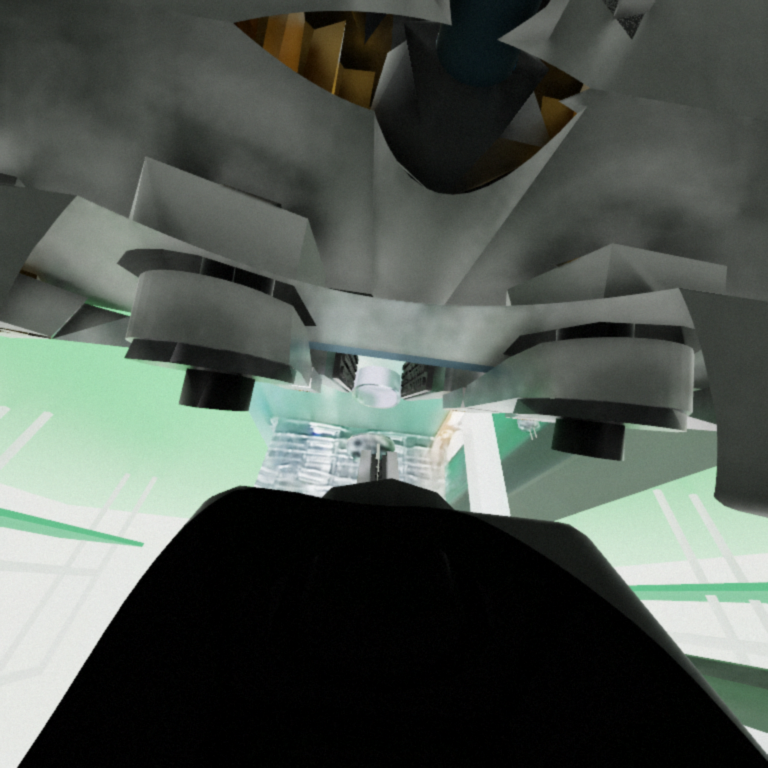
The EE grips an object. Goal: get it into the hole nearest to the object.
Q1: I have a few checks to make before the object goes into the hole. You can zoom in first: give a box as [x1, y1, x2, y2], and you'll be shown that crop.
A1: [300, 350, 430, 480]
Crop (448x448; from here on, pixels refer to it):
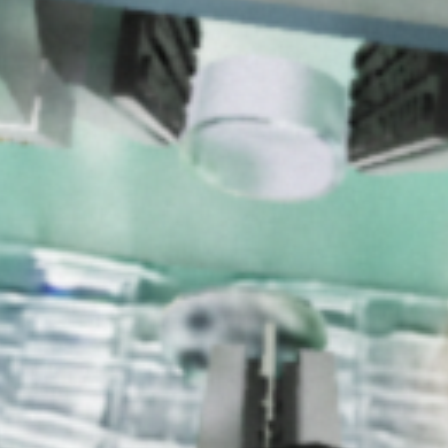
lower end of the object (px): [243, 333]
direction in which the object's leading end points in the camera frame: [0.00, -0.62, 0.79]
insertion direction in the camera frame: [0.08, -0.79, 0.61]
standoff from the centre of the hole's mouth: 28.8 mm
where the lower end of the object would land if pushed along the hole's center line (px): [263, 167]
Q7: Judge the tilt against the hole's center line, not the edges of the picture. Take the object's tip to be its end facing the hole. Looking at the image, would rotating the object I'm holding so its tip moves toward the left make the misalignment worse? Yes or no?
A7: Yes
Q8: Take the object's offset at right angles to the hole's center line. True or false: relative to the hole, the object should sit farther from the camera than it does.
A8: False
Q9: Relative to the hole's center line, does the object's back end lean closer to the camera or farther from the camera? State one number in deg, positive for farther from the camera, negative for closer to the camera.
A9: -14.6
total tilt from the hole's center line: 14.9 deg
